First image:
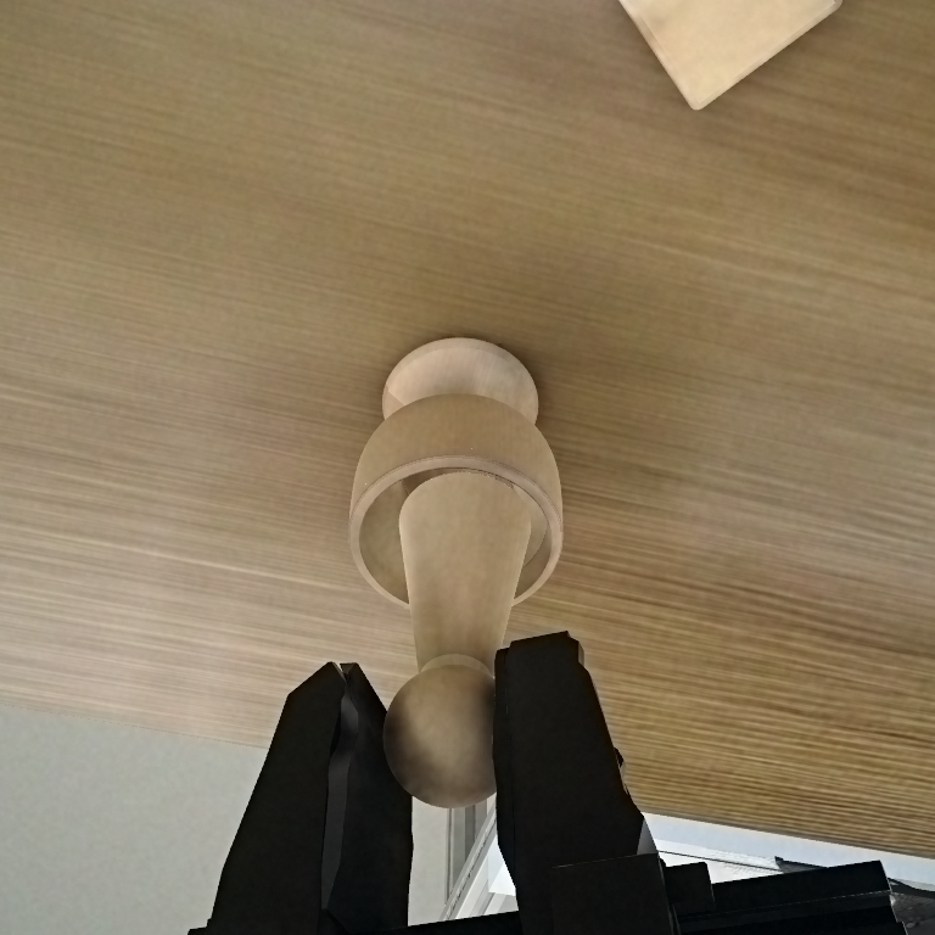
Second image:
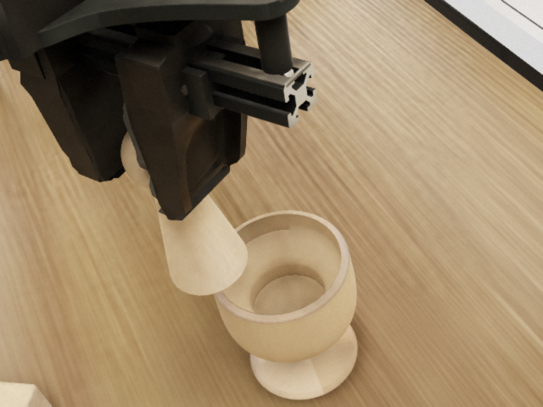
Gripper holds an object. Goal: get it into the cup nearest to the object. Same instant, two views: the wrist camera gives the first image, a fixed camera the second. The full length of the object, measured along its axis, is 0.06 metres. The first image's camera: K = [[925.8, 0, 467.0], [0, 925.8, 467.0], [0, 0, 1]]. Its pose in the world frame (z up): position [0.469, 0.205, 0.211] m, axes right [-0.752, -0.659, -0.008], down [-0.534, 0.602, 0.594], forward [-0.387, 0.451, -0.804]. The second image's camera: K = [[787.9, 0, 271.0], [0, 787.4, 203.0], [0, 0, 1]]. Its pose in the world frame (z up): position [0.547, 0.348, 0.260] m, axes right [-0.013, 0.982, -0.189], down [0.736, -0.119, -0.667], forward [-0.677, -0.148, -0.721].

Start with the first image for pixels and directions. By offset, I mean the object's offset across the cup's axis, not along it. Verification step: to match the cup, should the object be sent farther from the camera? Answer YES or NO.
YES

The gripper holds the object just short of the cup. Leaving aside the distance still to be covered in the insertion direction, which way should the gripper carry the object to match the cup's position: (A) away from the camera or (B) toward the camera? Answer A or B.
A

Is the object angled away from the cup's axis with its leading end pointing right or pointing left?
right

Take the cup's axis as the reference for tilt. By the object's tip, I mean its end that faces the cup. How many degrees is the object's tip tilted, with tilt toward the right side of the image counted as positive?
2°

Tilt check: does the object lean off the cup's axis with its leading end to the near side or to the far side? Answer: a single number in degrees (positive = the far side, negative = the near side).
2

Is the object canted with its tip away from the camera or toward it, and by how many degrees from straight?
Tip away from the camera, 2°

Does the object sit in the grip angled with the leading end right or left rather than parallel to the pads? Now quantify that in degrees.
1° right
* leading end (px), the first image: x=464, y=525
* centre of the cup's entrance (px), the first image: x=455, y=543
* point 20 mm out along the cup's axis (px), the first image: x=453, y=608
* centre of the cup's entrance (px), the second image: x=278, y=262
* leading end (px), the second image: x=208, y=261
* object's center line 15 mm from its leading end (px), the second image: x=195, y=232
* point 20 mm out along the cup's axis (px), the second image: x=266, y=223
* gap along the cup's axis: 20 mm
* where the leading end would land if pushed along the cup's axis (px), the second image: x=223, y=299
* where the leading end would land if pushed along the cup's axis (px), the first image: x=465, y=463
